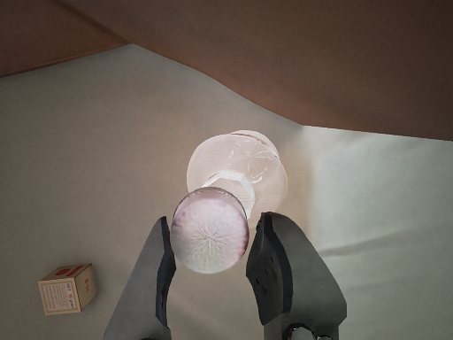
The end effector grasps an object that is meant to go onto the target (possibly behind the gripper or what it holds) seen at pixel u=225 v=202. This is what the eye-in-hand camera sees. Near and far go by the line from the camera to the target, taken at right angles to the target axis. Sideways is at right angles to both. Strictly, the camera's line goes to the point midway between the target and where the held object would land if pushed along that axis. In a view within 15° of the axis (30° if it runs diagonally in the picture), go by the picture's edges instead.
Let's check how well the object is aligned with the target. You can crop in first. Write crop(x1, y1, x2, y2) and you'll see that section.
crop(130, 140, 280, 290)
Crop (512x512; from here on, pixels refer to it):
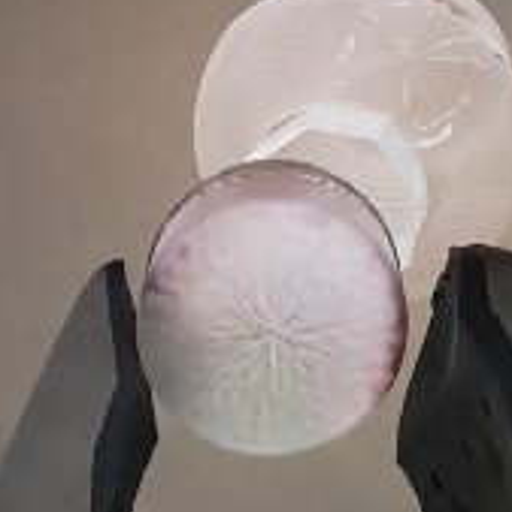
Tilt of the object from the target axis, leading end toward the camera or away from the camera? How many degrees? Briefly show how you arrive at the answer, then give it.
Leading end at (274,283)
10 mm back along its center line: (275,305)
If it were straight, that would be at (262,306)
The difference has a component of 6.2 px toward the camera
At about 7.78 px/mm, that's 6.2 / 7.78 = 0.8 mm
Its tail end leans asin(0.8 / 10) = 5° that way, so its leading end points away from the camera
Answer: away, 5 degrees
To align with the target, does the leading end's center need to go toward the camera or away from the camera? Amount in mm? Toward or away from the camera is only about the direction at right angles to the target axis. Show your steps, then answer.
Leading end at (274,283), target at (327,212)
Gap along the axis ≈ 11.4 mm
Pushed straight on, it lands at (285,261)
Its miss has a component of 62.2 px away from the camera
Scale that way ≈ 6.86 px/mm
Offset = 62.2 / 6.86 = 9.1 mm
Answer: toward, 9.1 mm
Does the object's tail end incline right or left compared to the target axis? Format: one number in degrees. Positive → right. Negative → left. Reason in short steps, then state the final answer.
Leading end at (274,283)
10 mm back along its center line: (275,305)
If it were straight, that would be at (262,306)
The difference has a component of 11.6 px right
At about 8.13 px/mm, that's 11.6 / 8.13 = 1.4 mm
Its tail end leans asin(1.4 / 10) = 8° that way, so its leading end points left
Answer: 8
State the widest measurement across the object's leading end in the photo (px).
255 px
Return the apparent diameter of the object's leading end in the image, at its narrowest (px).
245 px
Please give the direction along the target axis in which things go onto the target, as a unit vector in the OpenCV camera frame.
[0.09, -0.12, 0.99]
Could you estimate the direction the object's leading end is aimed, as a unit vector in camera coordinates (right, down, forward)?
[-0.07, -0.11, 0.99]
